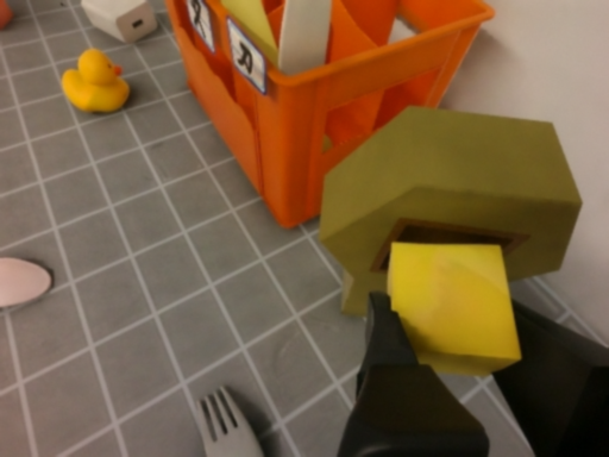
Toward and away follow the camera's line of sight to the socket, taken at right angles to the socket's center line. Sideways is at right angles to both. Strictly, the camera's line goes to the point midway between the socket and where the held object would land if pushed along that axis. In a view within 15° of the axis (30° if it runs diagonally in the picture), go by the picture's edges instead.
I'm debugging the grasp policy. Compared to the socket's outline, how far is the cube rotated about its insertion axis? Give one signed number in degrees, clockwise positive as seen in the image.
-12°
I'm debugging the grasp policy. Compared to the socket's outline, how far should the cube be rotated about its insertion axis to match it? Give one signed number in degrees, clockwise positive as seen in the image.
12°
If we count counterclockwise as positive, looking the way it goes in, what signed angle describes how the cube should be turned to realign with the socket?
-12°
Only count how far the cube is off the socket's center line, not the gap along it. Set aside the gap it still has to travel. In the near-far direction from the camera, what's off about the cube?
It's too near the camera.
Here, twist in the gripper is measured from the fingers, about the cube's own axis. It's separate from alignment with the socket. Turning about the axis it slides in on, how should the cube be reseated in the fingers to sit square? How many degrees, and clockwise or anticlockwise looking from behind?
10 degrees clockwise
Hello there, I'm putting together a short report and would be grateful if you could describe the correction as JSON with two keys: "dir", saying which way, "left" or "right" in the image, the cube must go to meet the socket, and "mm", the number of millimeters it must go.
{"dir": "right", "mm": 1.4}
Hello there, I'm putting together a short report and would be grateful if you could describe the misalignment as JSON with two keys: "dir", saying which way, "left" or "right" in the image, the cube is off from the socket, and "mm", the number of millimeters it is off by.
{"dir": "left", "mm": 1.4}
